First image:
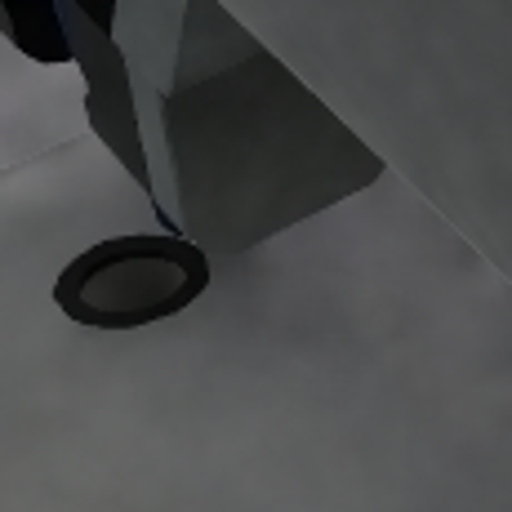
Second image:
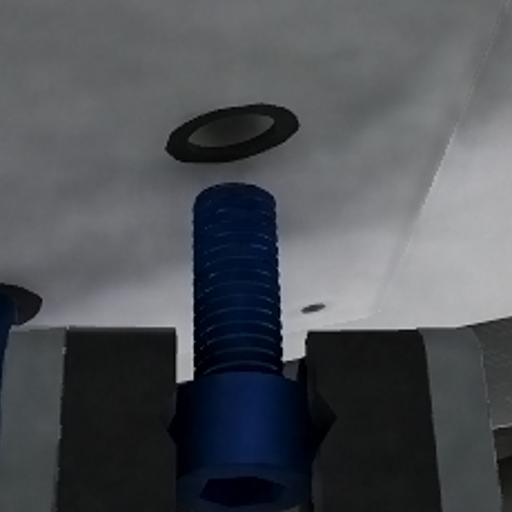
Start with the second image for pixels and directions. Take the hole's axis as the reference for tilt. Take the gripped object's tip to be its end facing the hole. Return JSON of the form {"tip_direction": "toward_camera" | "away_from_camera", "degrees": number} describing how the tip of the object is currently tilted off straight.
{"tip_direction": "away_from_camera", "degrees": 10}
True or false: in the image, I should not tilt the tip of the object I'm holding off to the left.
False
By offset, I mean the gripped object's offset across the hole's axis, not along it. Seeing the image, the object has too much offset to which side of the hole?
The left
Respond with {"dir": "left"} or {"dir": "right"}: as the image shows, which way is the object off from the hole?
{"dir": "left"}
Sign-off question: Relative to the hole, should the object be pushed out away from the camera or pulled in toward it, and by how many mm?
In toward the camera, 8 mm
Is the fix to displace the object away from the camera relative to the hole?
No
